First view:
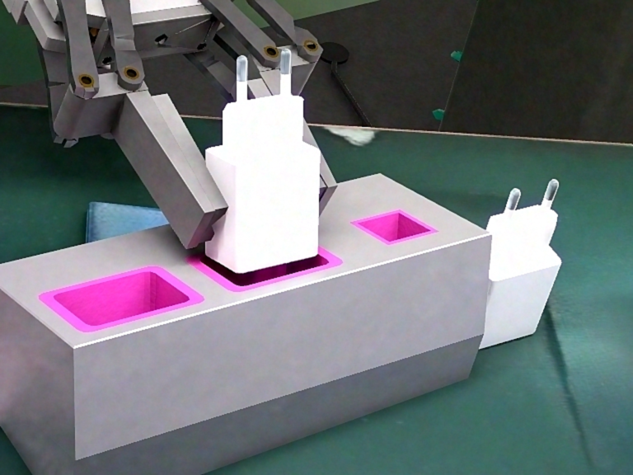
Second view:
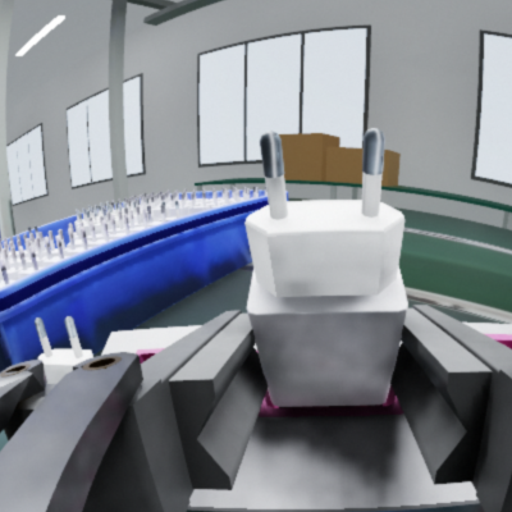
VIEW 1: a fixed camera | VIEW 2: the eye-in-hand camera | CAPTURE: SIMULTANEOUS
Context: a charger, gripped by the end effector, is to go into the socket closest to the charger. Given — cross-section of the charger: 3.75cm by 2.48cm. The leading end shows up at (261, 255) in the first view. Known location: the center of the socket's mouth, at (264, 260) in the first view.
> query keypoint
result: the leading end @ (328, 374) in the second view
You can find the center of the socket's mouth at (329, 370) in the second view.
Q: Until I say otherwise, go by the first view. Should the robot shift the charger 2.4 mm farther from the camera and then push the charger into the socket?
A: No. That move goes the wrong way. Swing the charger's back end 3.4° closer to the camera, pivoting on its leading end. Shift the charger 2.4 mm closer to the camera. Then push it straight in.

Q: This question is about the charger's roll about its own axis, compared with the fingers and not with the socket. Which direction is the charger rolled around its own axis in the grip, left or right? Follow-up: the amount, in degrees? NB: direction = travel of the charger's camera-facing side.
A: 0.4° left

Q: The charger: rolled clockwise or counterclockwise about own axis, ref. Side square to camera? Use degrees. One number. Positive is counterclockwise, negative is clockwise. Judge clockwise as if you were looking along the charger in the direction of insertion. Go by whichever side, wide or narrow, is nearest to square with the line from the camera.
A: 33.8
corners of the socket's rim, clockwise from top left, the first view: (196, 258), (287, 235), (332, 262), (239, 287)
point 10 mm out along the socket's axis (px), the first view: (265, 236)
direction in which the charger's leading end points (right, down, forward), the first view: [-0.02, 0.94, 0.35]
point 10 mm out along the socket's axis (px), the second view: (329, 350)
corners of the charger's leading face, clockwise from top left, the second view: (275, 347), (380, 345), (388, 405), (270, 408)
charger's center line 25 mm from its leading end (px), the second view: (327, 324)
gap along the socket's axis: 1.0 mm
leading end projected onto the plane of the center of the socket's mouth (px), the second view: (328, 376)
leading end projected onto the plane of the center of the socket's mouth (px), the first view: (261, 257)
